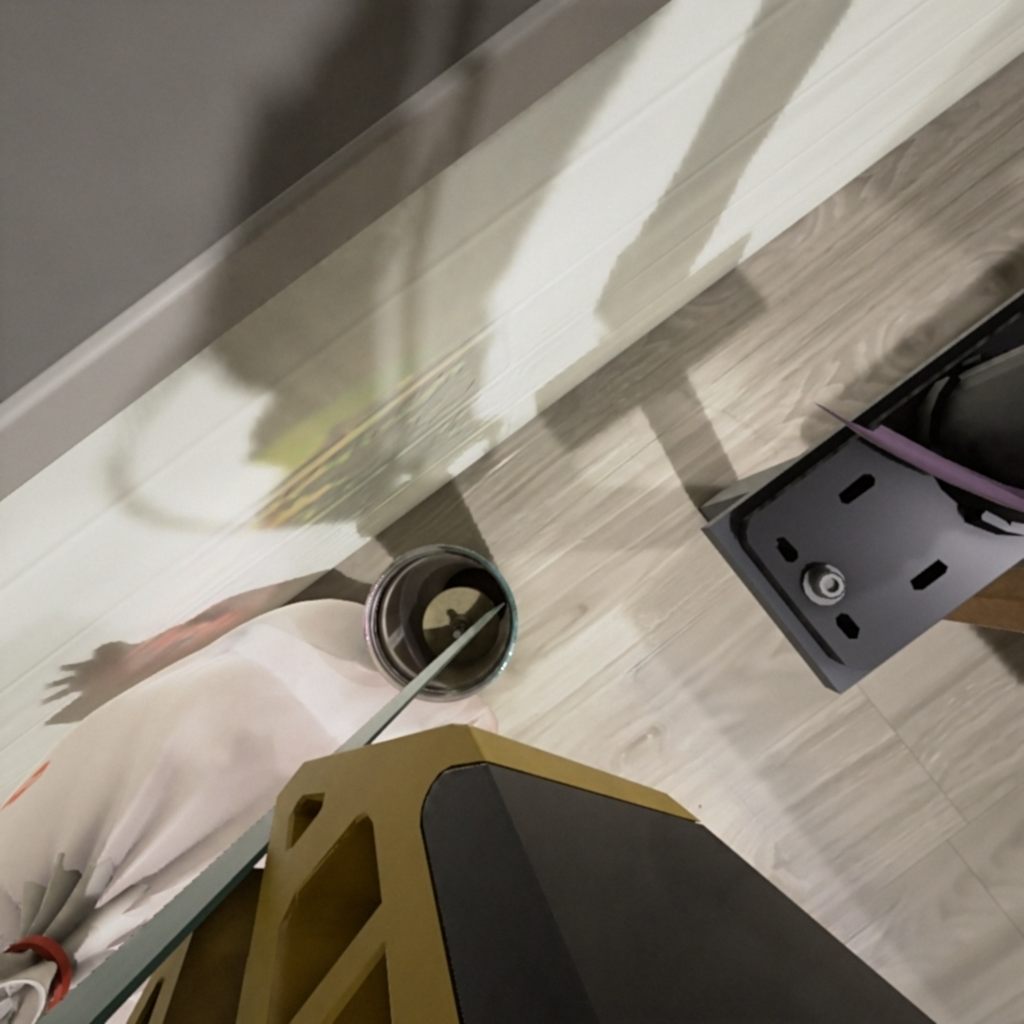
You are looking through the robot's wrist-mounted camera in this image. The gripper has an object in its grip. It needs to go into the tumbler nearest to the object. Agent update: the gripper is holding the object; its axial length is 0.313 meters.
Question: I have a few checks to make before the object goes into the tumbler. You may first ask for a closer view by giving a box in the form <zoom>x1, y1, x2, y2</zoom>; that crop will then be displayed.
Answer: <zoom>270, 340, 740, 810</zoom>
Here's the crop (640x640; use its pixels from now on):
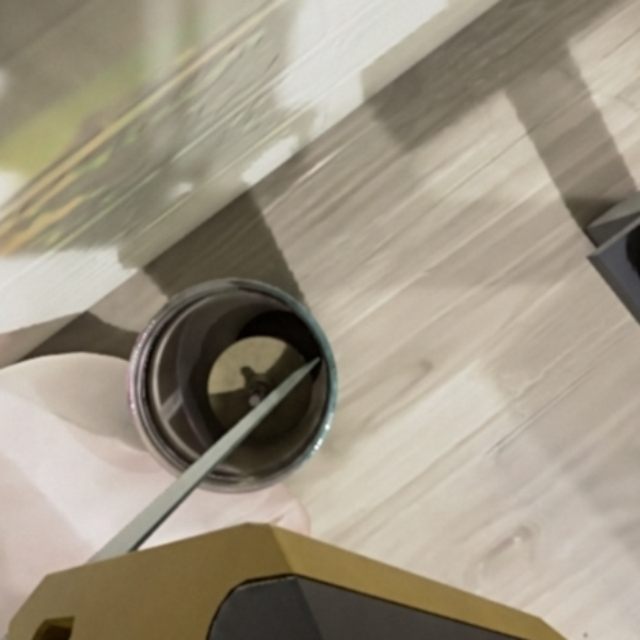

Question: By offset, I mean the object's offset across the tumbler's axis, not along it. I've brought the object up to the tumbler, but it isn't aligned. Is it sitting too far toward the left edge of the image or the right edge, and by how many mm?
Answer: The right edge, 34 mm

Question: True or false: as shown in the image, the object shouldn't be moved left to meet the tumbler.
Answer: False

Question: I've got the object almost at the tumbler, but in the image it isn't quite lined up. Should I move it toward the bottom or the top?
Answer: bottom

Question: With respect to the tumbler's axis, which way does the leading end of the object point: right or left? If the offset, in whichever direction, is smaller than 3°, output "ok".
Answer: ok

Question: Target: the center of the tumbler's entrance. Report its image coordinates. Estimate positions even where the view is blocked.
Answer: (230, 385)

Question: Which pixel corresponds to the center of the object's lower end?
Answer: (308, 364)

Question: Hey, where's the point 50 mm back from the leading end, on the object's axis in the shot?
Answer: (294, 378)

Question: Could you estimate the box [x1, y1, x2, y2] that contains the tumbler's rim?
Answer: [131, 284, 331, 488]

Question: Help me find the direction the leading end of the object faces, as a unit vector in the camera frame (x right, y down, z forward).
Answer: [0.07, 0.08, 0.99]

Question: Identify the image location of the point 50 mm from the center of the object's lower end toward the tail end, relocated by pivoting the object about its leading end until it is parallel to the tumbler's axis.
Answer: (296, 377)

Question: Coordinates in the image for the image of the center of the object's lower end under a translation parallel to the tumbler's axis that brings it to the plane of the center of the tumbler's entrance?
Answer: (309, 363)
